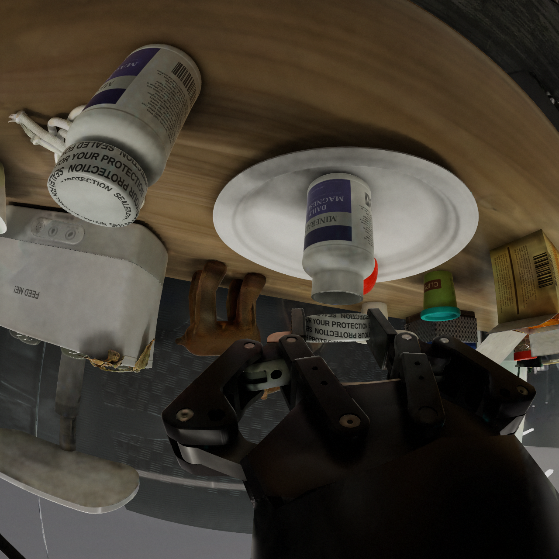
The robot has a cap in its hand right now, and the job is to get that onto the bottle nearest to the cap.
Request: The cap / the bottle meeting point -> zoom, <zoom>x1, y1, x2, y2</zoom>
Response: <zoom>290, 260, 400, 370</zoom>
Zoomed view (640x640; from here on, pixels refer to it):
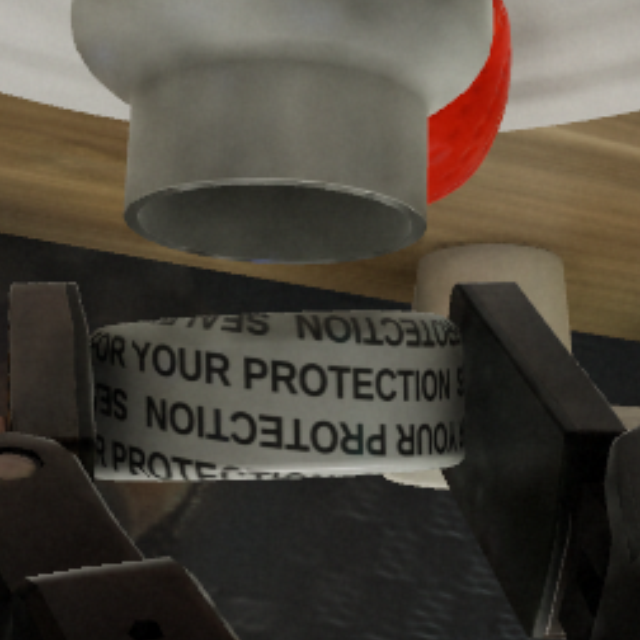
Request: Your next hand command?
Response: Tilt the cap's rear end 4.9° left and 8.8° to the near side, pivoting on its leading end. Then slide it straight on.
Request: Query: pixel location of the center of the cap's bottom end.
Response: (269, 325)
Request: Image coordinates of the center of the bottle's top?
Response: (274, 226)
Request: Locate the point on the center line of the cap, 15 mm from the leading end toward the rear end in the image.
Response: (273, 470)
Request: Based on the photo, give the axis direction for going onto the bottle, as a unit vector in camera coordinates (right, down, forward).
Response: [0.10, -0.94, 0.32]
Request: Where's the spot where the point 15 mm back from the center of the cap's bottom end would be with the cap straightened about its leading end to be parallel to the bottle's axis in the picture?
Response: (260, 469)
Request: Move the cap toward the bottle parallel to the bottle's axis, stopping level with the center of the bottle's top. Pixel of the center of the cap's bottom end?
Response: (274, 226)
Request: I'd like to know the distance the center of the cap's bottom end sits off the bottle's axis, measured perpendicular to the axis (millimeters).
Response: 0.1 mm
